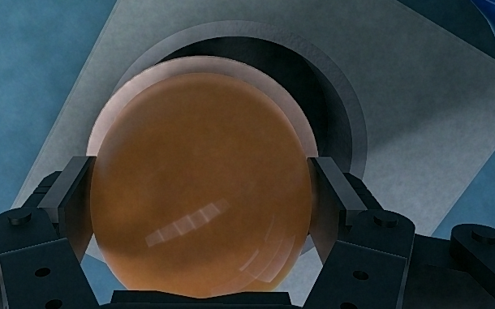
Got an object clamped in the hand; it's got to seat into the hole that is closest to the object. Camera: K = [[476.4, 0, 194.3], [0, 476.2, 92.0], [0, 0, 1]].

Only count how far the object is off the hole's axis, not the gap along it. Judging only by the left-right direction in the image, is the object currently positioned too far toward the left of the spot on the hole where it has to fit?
Yes
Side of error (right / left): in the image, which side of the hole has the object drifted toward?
Left
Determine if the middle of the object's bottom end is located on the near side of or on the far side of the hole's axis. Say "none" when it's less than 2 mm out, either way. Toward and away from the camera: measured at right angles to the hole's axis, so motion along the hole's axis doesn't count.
far side
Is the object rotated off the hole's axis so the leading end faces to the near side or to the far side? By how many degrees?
far side, 3°
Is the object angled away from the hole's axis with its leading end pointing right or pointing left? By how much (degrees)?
right, 1°
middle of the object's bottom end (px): (201, 170)
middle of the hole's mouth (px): (232, 155)
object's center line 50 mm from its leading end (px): (198, 239)
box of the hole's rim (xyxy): [113, 36, 352, 261]
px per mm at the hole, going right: 2.8
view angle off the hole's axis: 21°
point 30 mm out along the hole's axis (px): (239, 192)
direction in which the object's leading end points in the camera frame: [0.03, -0.18, 0.98]
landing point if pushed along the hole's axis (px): (201, 165)
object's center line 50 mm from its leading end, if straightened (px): (203, 250)
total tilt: 3°
